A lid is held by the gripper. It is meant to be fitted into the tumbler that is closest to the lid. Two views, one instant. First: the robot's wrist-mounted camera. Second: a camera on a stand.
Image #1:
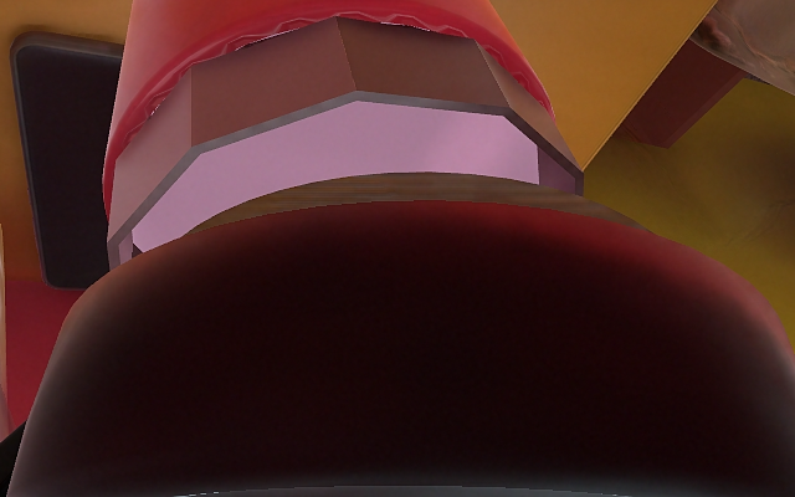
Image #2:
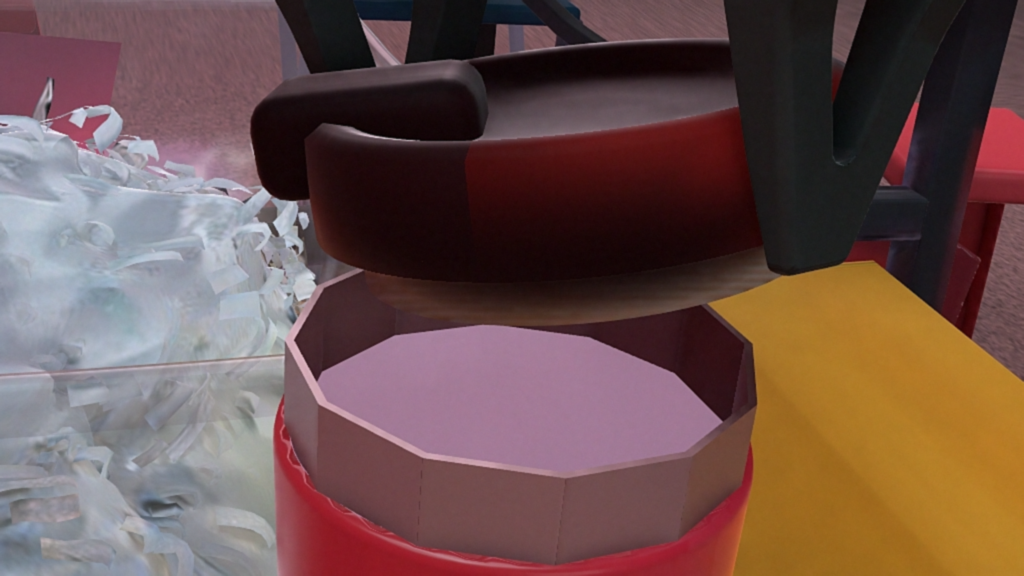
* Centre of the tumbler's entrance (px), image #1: [363, 284]
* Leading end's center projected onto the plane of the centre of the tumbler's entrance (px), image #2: [579, 342]
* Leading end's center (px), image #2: [591, 248]
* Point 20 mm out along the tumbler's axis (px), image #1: [388, 394]
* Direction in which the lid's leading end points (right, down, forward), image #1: [0.02, -0.83, 0.56]
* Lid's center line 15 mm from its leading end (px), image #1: [414, 456]
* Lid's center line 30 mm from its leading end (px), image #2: [571, 62]
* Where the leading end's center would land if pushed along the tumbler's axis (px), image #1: [388, 250]
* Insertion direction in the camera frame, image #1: [-0.22, -0.77, 0.60]
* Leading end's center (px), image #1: [415, 346]
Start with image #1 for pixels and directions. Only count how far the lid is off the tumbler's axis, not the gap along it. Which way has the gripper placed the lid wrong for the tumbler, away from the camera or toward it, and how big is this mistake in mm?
Toward the camera, 7.4 mm.
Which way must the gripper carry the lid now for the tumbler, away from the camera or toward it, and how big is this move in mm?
Away from the camera, 7.4 mm.
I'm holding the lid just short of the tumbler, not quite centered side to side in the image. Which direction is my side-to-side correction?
Leftward.
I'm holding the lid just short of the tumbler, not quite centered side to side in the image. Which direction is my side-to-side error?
Rightward.
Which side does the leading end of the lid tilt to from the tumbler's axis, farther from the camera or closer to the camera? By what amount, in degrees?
Closer, 2 degrees
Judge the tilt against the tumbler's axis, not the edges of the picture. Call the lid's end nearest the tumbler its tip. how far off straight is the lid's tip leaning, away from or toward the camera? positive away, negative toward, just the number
-2°
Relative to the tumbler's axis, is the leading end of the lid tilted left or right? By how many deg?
Right, 14 degrees
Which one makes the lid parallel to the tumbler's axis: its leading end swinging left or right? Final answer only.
Left
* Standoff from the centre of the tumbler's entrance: 17.3 mm
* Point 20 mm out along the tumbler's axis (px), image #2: [536, 232]
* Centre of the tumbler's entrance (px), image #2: [525, 343]
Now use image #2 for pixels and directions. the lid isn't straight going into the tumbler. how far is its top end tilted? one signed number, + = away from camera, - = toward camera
+8°
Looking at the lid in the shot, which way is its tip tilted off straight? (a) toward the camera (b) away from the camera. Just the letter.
a
